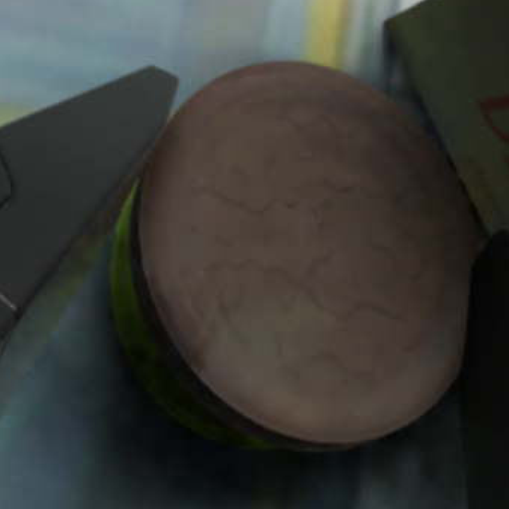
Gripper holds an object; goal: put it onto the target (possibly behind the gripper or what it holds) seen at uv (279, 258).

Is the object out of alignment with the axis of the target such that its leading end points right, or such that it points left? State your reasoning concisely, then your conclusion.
Leading end at (303, 240)
10 mm back along its center line: (335, 210)
If it were straight, that would be at (324, 247)
The difference has a component of 13.1 px right
At about 8.22 px/mm, that's 13.1 / 8.22 = 1.6 mm
Its back end leans asin(1.6 / 10) = 9° that way, so its leading end points left
So: Left
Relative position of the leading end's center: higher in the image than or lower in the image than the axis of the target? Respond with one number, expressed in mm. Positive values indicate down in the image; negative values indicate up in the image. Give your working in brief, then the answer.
Leading end at (303, 240), target at (279, 258)
Gap along the axis ≈ 11.1 mm
Pushed straight on, it lands at (283, 235)
Its miss has a component of 22.9 px up in the image
Scale that way ≈ 7.85 px/mm
Offset = 22.9 / 7.85 = 2.9 mm
So: -2.9
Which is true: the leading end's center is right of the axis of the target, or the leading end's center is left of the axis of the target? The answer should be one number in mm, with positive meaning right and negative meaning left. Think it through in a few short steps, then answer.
Leading end at (303, 240), target at (279, 258)
Gap along the axis ≈ 11.1 mm
Pushed straight on, it lands at (283, 235)
Its miss has a component of 3.5 px right
Scale that way ≈ 7.04 px/mm
Offset = 3.5 / 7.04 = 0.5 mm
So: 0.5
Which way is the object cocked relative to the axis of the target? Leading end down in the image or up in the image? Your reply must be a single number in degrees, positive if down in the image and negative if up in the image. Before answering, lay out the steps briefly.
Leading end at (303, 240)
10 mm back along its center line: (335, 210)
If it were straight, that would be at (324, 247)
The difference has a component of 36.2 px up in the image
At about 9.26 px/mm, that's 36.2 / 9.26 = 3.9 mm
Its back end leans asin(3.9 / 10) = 23° that way, so its leading end points down in the image
So: 23
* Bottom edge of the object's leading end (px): (335, 453)
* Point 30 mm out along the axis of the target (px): (343, 284)
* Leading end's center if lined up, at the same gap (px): (299, 266)
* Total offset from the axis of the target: 3.0 mm
